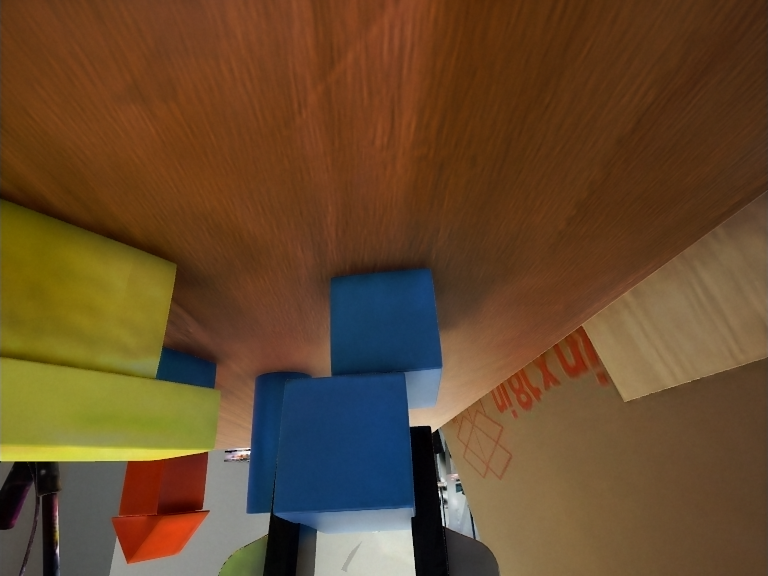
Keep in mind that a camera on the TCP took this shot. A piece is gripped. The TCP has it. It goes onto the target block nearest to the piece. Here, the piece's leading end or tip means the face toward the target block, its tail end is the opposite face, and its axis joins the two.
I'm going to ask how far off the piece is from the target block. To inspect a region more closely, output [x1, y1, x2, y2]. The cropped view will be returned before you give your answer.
[130, 246, 460, 576]
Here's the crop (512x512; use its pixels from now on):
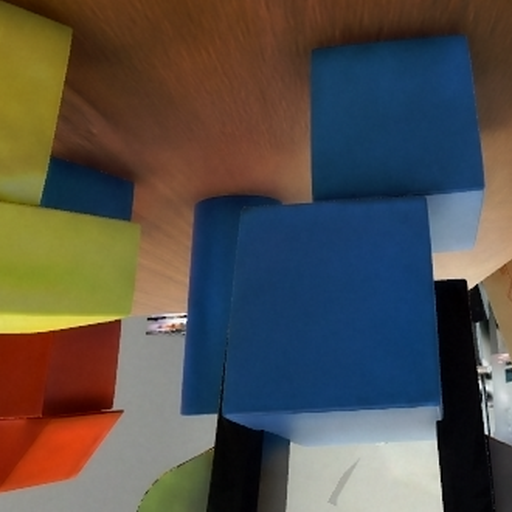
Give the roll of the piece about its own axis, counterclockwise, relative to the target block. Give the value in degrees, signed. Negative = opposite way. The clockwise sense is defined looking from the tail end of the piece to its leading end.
-1
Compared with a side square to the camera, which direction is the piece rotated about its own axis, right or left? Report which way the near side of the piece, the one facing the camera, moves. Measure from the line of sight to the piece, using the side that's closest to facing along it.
Left
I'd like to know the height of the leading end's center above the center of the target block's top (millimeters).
5.1 mm
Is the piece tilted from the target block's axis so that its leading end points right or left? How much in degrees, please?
Right, 1 degree
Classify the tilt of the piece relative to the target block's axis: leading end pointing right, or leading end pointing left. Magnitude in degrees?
Right, 1 degree
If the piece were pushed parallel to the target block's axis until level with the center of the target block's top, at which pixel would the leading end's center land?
(354, 232)
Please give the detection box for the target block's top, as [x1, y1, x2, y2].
[308, 189, 488, 259]
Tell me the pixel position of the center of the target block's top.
(409, 231)
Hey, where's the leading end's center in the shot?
(355, 258)
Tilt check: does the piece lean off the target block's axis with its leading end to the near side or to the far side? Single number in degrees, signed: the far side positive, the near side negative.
+9
